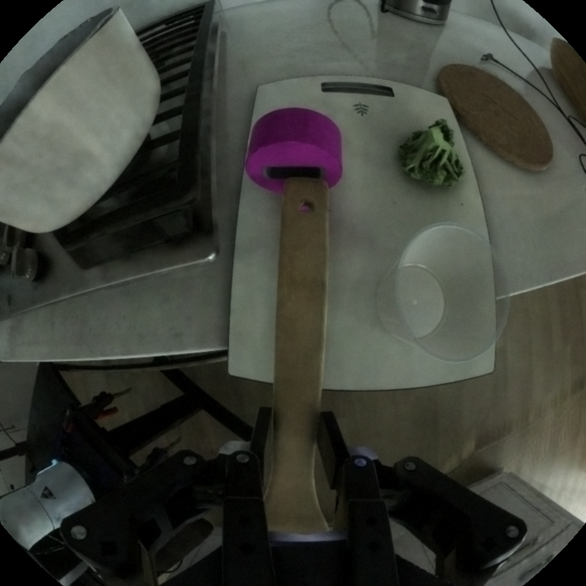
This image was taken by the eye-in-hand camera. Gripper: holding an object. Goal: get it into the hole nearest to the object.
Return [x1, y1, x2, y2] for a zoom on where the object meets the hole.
[200, 110, 410, 320]
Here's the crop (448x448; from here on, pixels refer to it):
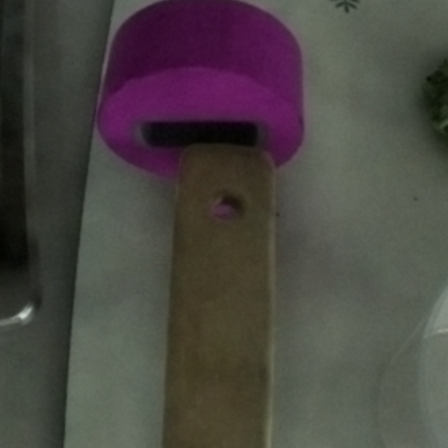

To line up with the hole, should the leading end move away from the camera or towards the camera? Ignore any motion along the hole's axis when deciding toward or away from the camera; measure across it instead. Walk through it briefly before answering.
Leading end at [227, 147], hole at [199, 134]
Gap along the axis ≈ 1.6 mm
Pushed straight in, it lands at [228, 143]
Its miss has a component of 6.6 px away from the camera
Scale that way ≈ 1.95 px/mm
Offset = 6.6 / 1.95 = 3.4 mm
Answer: towards

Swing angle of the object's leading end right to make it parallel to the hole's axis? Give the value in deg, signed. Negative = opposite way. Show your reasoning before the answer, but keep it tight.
Leading end at [227, 147]
50 mm back along its center line: [220, 321]
If it were straight, that would be at [216, 322]
The difference has a component of 3.7 px right
At about 4.08 px/mm, that's 3.7 / 4.08 = 0.9 mm
Its back end leans asin(0.9 / 50) = 1° that way, so its leading end points left
Answer: 1

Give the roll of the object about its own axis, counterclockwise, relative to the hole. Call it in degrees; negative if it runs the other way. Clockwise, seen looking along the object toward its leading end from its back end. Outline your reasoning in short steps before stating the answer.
Across its leading end, its midline runs from [187, 145] to [267, 151]
Matched to the hole, that would run from [188, 148] to [267, 148]
So it's rolled about 7° clockwise
Answer: -7
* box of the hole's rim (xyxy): [137, 122, 258, 147]
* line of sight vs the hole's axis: 56°
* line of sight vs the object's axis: 57°
